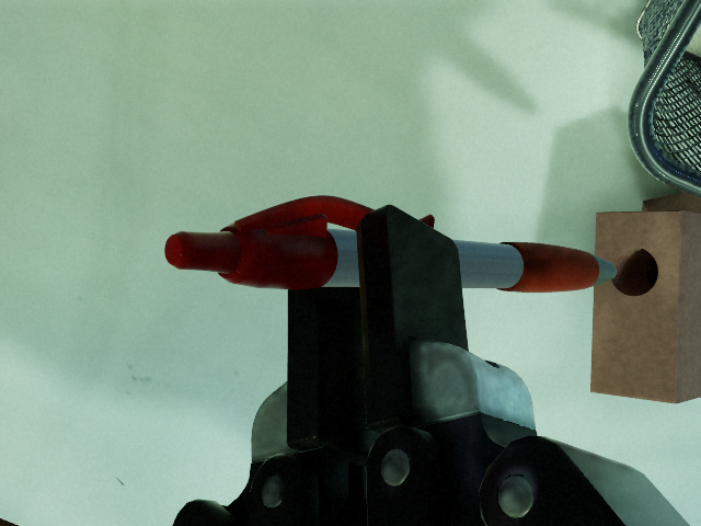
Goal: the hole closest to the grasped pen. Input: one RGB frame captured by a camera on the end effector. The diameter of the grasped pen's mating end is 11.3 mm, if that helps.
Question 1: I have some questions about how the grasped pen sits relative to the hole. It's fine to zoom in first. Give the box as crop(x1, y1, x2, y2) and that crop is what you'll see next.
crop(490, 170, 700, 380)
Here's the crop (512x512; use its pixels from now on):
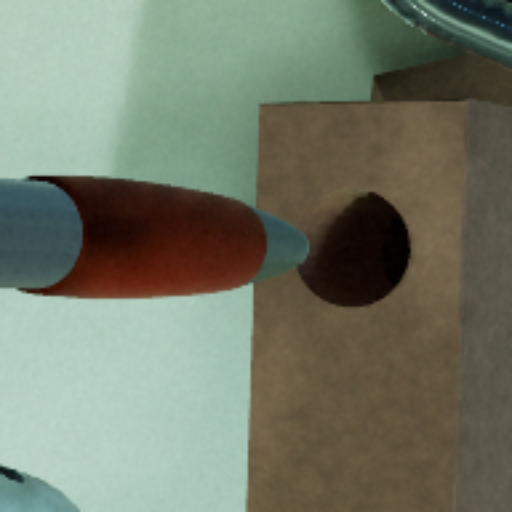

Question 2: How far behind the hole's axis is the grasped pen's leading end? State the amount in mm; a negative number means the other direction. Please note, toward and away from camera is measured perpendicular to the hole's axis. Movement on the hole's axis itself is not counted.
-5

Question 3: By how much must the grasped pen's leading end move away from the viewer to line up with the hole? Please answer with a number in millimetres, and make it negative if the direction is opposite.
5

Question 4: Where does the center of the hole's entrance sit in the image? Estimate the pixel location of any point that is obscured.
(350, 248)

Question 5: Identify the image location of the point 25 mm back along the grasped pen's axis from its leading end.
(189, 242)

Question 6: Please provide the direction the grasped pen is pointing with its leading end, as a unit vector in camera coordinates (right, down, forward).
[0.67, 0.03, 0.74]

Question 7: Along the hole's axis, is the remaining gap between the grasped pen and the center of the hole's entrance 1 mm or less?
No

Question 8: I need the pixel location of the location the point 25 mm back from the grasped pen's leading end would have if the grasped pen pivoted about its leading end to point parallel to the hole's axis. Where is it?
(188, 242)

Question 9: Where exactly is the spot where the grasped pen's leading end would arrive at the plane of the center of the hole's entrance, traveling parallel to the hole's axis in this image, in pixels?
(389, 252)
